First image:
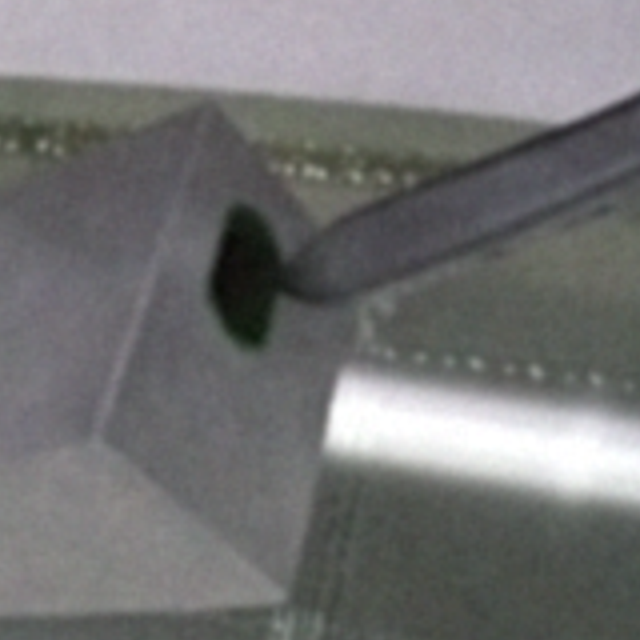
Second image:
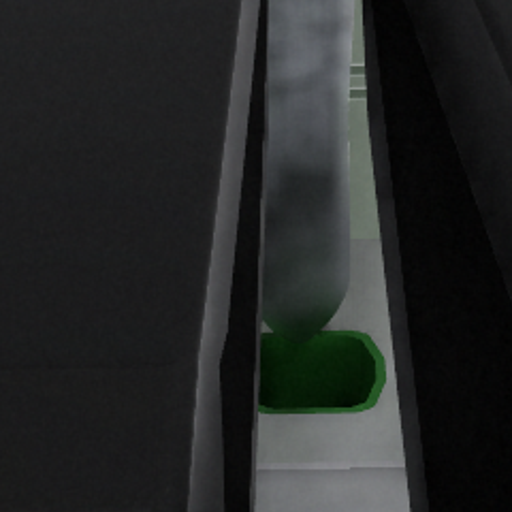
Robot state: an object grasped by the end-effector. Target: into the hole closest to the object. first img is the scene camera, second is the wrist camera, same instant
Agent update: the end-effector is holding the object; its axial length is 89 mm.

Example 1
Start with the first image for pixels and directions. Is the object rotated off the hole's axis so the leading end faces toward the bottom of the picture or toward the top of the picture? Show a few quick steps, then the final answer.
Leading end at [282, 285]
20 mm back along its center line: [517, 197]
If it were straight, that would be at [528, 214]
The difference has a component of 19.4 px toward the top of the picture
At about 15.56 px/mm, that's 19.4 / 15.56 = 1.2 mm
Its rear end leans asin(1.2 / 20) = 3° that way, so its leading end points toward the bottom of the picture
Answer: Down
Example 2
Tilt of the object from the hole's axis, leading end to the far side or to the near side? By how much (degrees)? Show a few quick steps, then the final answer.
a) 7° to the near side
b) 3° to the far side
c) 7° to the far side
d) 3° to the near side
Leading end at [282, 285]
20 mm back along its center line: [517, 197]
If it were straight, that would be at [528, 214]
The difference has a component of 5.0 px to the near side
At about 4.9 px/mm, that's 5.0 / 4.9 = 1.0 mm
Its rear end leans asin(1.0 / 20) = 3° that way, so its leading end points to the far side
Answer: b
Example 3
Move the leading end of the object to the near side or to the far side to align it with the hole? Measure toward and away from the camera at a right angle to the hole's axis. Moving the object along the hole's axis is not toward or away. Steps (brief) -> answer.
The first image: leading end at [282, 285], hole at [247, 275]
The second image: leading end at [299, 334], hole at [308, 371]
Let g be the gap along the axis, d the offset away from the first image's camera, and s the offset downward in the first image
s ≈ 1.5 mm
In the first image it looks 2.3 mm out along the axis: 0.83 g + 0.55 d - 0.01 s = 2.3
In the second image it looks -0.7 mm across the axis (right is positive): -0.76 d + 0.65 s = -0.7
Solving: g = 1.3 mm, d = 2.2 mm
Answer: Near side
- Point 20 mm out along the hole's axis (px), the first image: [493, 201]
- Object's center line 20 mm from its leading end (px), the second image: [299, 174]
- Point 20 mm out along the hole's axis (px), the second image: [309, 195]
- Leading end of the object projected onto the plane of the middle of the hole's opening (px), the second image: [299, 345]
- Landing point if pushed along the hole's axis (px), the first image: [268, 289]
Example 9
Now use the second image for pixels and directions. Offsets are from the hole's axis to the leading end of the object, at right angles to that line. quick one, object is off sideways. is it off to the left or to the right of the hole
to the left
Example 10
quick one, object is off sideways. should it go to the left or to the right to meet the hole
to the right
